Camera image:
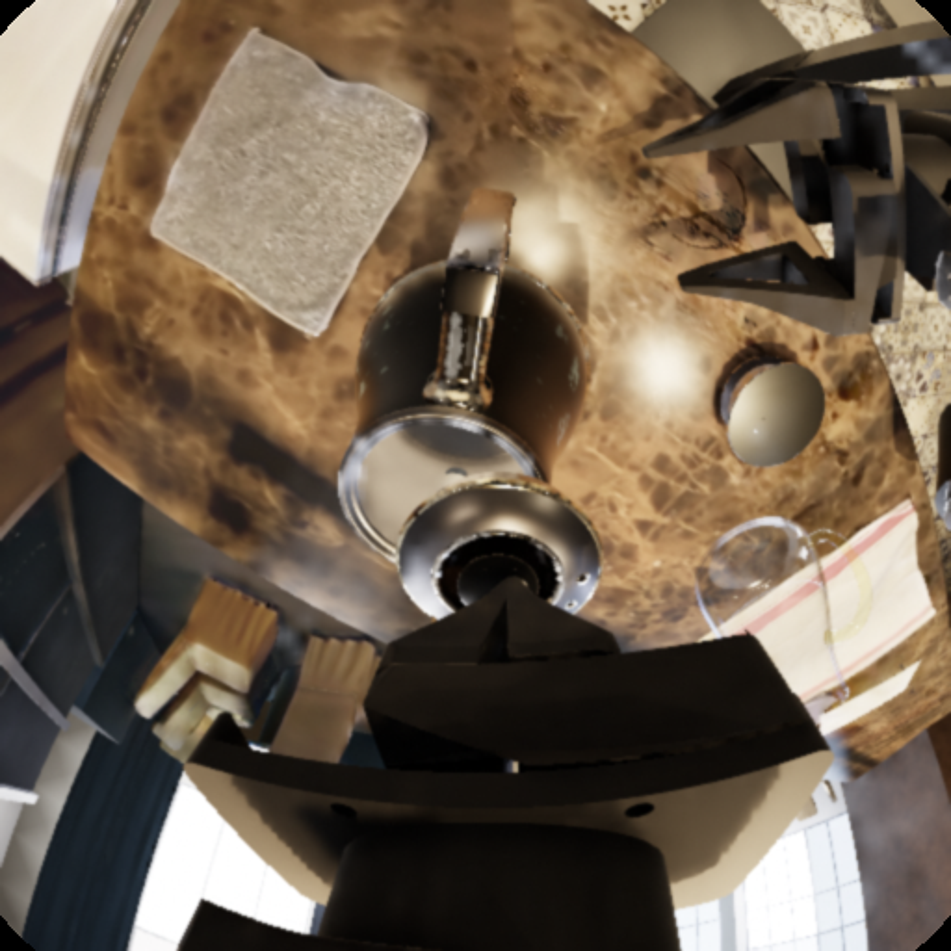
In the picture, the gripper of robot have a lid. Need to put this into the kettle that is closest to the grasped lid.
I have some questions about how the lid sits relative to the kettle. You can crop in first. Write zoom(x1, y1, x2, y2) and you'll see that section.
zoom(140, 320, 720, 900)
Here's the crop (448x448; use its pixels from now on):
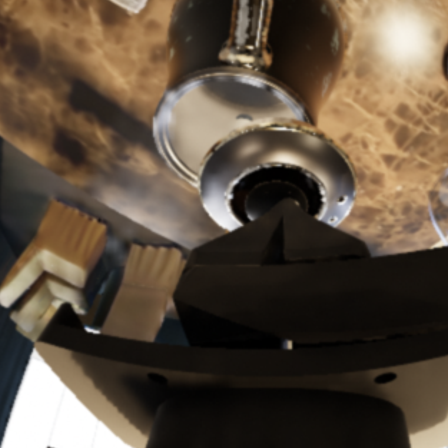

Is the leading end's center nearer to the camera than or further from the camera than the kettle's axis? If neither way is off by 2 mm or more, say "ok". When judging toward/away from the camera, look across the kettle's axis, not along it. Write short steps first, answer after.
Leading end at (277, 174), kettle at (232, 145)
Gap along the axis ≈ 12.9 mm
Pushed straight in, it lands at (278, 157)
Its miss has a component of 5.7 px further from the camera
Scale that way ≈ 1.36 px/mm
Offset = 5.7 / 1.36 = 4.2 mm
So: Further

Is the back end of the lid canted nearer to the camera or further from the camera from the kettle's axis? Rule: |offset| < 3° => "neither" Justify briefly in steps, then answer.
If it were straight, the lid would be seen about 45° from end-on
It's seen about 39° from end-on
Its back end leans 45 - 39 = 6° nearer to the camera, so its leading end points further from the camera
So: Nearer

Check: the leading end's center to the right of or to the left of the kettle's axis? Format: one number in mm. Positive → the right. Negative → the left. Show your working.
Leading end at (277, 174), kettle at (232, 145)
Gap along the axis ≈ 12.9 mm
Pushed straight in, it lands at (278, 157)
Its miss has a component of 47.8 px to the right
Scale that way ≈ 1.83 px/mm
Offset = 47.8 / 1.83 = 26.1 mm
So: +26.1
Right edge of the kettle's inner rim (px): (309, 156)
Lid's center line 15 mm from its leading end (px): (277, 193)
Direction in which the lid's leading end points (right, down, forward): [0.07, -0.50, 0.86]
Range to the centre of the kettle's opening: 18.7 cm
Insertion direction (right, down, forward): [0.09, -0.59, 0.80]
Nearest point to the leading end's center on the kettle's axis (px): (228, 161)
